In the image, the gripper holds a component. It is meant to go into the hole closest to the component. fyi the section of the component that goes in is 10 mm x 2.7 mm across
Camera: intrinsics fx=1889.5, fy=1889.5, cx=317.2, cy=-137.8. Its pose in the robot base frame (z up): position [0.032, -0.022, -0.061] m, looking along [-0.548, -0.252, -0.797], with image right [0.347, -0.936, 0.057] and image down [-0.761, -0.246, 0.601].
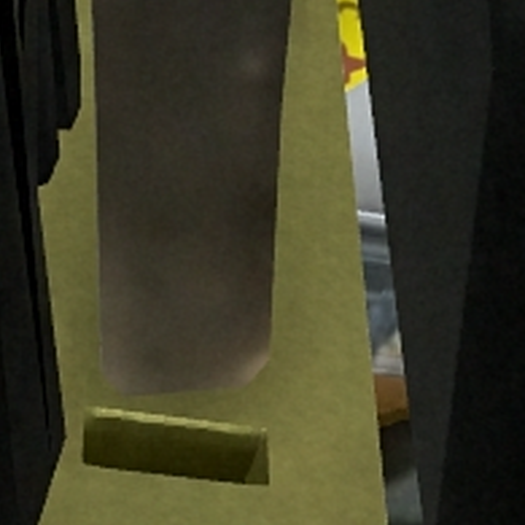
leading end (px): (183, 378)
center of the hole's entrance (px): (176, 446)
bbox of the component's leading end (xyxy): [106, 357, 260, 399]
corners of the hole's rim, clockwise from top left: (84, 405), (267, 428), (269, 487), (81, 465)
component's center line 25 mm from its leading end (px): (190, 58)
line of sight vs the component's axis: 40 deg
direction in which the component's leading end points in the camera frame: [-0.06, 0.82, 0.56]
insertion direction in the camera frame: [-0.27, 0.78, 0.57]
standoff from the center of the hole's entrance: 4.4 mm
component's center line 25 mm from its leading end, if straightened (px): (291, 81)
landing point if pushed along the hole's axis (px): (167, 422)
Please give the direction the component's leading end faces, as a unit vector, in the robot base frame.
[-0.96, -0.29, 0.04]
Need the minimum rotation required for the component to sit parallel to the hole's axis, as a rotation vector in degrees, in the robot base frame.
[0, -3, -12]
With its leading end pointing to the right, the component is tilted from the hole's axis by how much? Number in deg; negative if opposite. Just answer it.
+12
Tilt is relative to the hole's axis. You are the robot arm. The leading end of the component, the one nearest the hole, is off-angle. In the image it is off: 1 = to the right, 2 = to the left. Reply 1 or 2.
1
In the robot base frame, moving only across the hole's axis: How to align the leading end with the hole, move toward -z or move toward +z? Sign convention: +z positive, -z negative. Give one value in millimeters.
+1.6
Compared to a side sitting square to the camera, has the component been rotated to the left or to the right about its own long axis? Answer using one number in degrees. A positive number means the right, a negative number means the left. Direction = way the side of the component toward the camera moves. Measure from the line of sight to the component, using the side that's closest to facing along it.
+6
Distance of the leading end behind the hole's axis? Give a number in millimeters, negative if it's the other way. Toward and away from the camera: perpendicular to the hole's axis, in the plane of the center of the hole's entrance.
+1.4
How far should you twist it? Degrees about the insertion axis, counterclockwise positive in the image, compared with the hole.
-5
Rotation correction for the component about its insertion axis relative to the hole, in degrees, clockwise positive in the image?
+5
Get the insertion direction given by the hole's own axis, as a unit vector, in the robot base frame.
[-1.00, -0.08, 0.00]
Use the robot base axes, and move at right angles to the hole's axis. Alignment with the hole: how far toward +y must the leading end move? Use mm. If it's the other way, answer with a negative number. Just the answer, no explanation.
-0.6
